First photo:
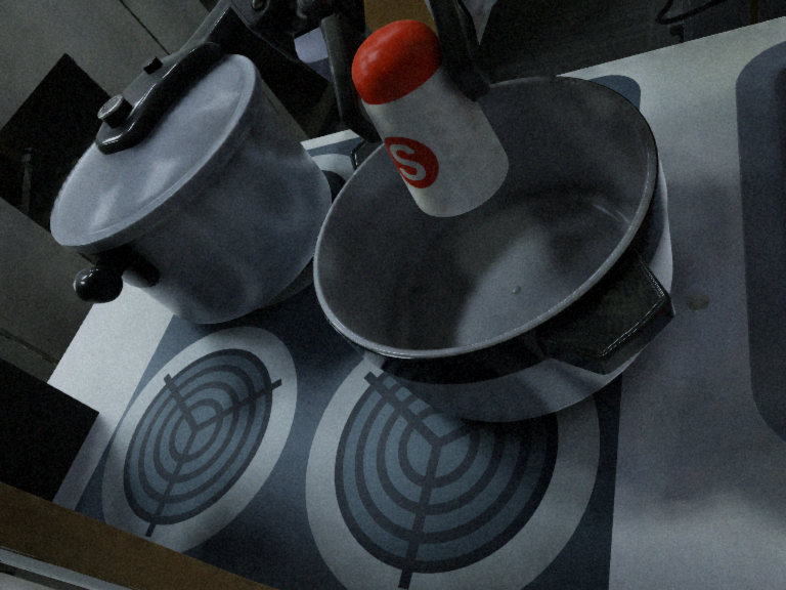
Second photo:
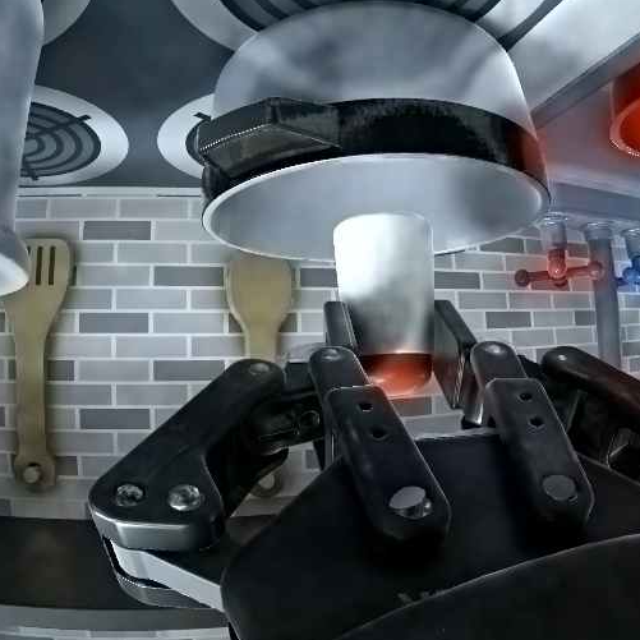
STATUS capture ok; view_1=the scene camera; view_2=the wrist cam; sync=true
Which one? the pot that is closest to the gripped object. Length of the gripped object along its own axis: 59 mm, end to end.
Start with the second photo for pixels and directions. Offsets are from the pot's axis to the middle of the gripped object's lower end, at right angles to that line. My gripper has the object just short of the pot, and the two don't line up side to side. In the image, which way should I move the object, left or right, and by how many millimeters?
Left, 1.9 mm

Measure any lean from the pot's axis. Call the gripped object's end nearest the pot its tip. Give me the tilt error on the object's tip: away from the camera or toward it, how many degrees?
Away from the camera, 4°

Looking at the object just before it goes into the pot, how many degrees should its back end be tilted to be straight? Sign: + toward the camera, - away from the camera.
-4°

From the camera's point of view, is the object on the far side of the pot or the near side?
The near side

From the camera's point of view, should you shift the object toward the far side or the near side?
The far side
